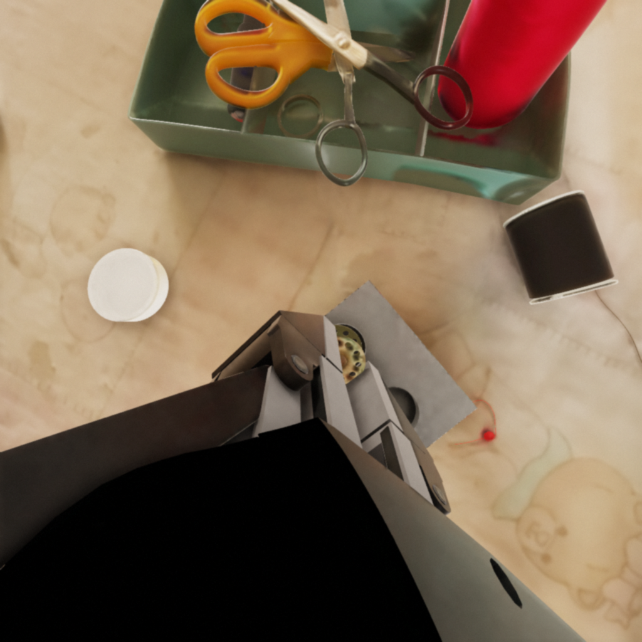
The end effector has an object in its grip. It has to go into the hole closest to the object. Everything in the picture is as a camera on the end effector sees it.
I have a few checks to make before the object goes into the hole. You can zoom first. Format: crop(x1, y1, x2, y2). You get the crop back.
crop(280, 290, 380, 390)
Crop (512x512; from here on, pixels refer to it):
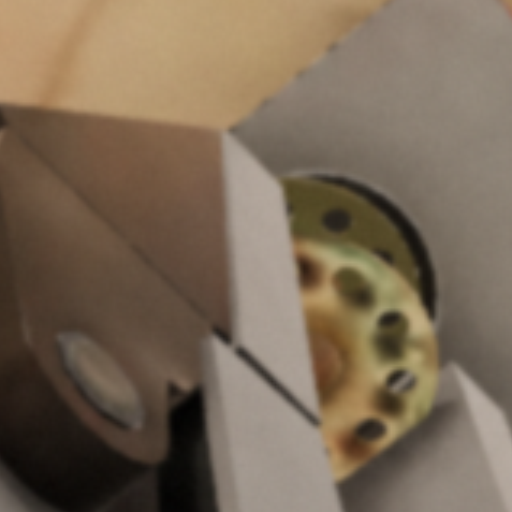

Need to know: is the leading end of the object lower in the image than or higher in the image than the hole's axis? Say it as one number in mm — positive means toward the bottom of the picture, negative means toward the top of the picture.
-0.2

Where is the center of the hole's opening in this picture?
[319, 292]

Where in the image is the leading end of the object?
[292, 296]

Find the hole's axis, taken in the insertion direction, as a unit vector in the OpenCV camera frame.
[0.08, 0.06, 0.99]

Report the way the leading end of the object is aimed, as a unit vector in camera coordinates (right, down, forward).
[0.05, -0.36, 0.93]

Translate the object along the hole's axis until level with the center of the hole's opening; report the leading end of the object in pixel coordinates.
[297, 290]

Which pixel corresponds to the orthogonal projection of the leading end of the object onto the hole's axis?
[318, 298]
